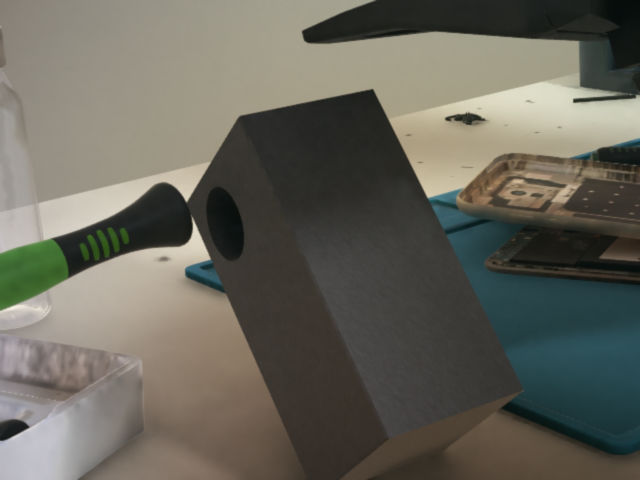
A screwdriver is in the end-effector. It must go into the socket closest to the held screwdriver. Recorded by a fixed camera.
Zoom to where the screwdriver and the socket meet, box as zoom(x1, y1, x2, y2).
zoom(0, 70, 340, 410)
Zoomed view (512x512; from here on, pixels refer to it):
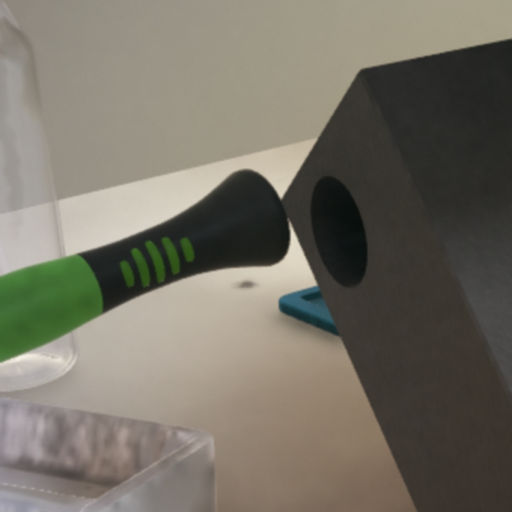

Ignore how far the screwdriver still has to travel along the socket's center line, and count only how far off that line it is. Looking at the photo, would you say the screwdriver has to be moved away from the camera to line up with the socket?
No

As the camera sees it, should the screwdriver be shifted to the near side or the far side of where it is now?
the near side

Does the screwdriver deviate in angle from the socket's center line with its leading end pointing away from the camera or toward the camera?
Away

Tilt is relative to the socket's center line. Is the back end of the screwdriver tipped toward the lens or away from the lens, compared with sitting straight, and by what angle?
Toward the lens, 2°

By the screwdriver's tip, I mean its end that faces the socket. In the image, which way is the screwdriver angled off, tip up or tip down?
Tip up

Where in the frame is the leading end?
(268, 212)

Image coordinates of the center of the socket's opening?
(338, 232)

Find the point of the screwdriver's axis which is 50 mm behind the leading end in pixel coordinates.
(17, 312)

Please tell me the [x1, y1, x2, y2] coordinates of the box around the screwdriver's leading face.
[242, 166, 296, 257]

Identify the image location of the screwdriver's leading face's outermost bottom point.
(285, 258)

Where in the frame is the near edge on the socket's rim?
(364, 226)

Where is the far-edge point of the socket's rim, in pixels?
(314, 237)

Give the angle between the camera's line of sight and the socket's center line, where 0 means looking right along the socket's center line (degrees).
64°

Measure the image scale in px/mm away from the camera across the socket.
2.5

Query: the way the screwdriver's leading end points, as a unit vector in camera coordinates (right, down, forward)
[0.78, -0.34, 0.53]

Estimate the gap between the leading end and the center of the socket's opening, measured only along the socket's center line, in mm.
11 mm

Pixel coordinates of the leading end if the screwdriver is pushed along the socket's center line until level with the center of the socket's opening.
(321, 200)

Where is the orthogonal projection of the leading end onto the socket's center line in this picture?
(285, 245)
